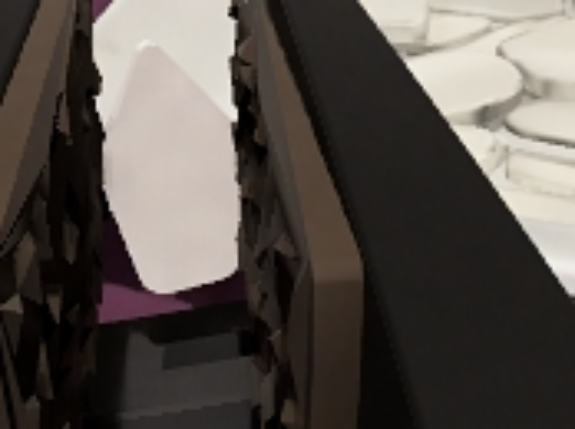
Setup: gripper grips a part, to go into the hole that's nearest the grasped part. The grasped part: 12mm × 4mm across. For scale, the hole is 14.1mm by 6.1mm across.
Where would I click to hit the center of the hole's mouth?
(240, 343)
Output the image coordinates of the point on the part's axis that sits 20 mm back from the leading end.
(152, 57)
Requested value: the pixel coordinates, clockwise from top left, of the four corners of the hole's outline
(164, 344), (313, 317), (321, 342), (161, 370)
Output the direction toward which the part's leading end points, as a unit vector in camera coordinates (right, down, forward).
[0.16, 0.98, 0.13]
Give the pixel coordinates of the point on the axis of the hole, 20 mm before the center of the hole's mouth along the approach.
(199, 129)
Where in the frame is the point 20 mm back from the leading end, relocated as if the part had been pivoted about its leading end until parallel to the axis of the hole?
(146, 58)
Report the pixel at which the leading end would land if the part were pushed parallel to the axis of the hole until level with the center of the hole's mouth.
(204, 351)
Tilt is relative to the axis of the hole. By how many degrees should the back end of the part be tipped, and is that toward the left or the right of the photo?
2°, toward the left.
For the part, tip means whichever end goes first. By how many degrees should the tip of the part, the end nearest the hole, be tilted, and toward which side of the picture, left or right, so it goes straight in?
2° to the right
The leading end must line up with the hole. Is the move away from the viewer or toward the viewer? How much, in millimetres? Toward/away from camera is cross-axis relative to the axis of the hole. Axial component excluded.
0 mm
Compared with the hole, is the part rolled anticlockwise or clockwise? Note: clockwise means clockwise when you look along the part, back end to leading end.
anticlockwise
